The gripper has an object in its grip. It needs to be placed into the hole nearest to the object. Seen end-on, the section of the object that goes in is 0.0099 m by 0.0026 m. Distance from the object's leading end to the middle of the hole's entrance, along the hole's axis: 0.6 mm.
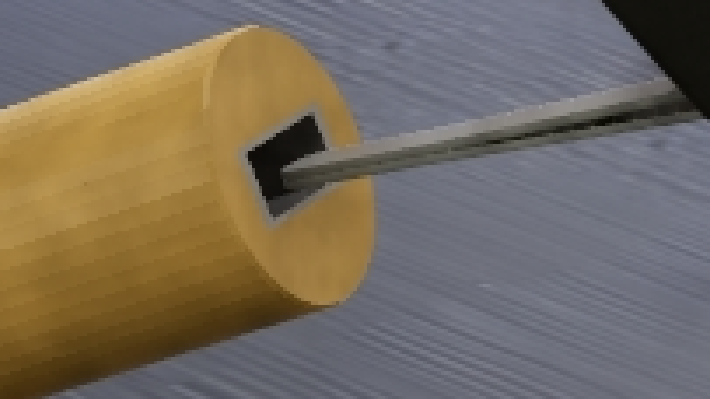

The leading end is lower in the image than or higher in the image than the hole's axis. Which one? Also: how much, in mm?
Lower, 0.7 mm

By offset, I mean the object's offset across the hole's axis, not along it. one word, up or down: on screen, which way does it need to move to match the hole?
up

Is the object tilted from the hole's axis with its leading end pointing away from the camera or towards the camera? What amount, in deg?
0°

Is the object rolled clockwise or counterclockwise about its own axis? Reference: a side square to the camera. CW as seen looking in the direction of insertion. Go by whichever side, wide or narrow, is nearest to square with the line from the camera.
Counterclockwise

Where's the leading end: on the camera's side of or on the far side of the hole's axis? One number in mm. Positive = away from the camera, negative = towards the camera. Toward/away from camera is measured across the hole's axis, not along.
-1.4

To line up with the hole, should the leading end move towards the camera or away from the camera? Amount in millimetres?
Away, 1.4 mm
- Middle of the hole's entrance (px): [292, 165]
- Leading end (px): [293, 173]
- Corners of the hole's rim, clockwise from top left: [246, 153], [312, 112], [338, 177], [272, 219]
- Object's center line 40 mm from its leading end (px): [655, 102]
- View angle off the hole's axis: 59°
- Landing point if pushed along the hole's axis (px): [287, 175]
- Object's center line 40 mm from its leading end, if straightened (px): [642, 59]
